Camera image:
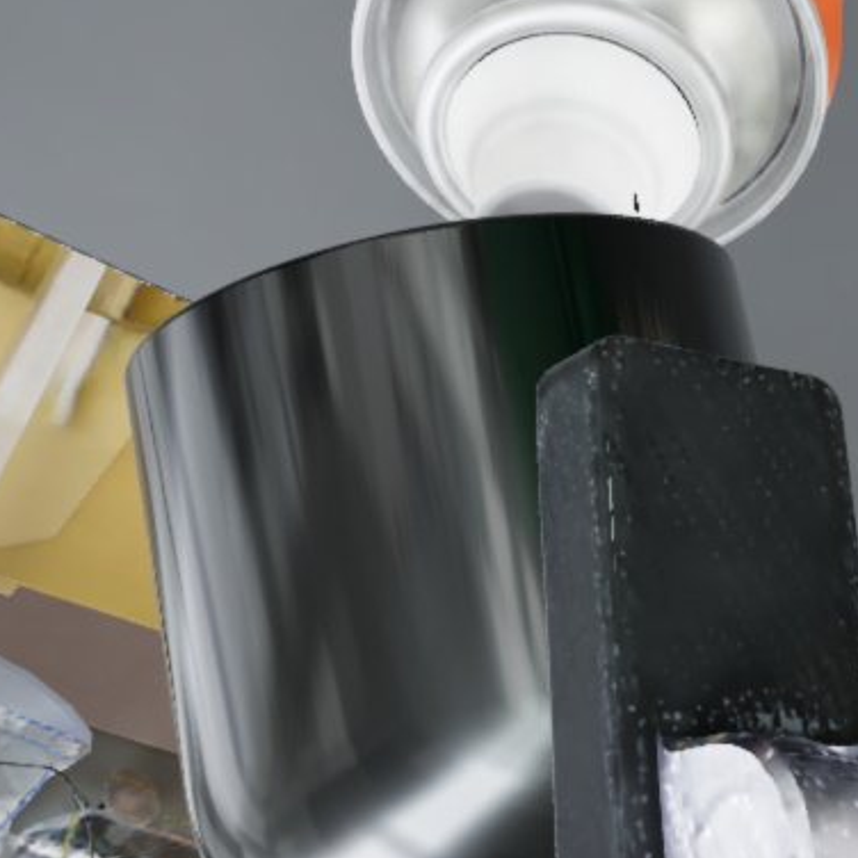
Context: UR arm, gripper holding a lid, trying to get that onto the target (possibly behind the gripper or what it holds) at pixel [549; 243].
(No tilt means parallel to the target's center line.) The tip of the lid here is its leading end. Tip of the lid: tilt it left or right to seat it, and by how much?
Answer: Right by 25°

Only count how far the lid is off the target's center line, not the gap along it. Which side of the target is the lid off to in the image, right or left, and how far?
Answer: Left, 7.3 mm

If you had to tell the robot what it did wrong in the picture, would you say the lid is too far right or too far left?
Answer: I'd say it's too far left.

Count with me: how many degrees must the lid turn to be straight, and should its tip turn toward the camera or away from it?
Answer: 24 degrees, away from the camera.

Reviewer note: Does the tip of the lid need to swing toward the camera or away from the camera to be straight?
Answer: The tip needs to swing 24° away from the camera.

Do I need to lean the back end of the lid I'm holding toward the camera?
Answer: Yes.
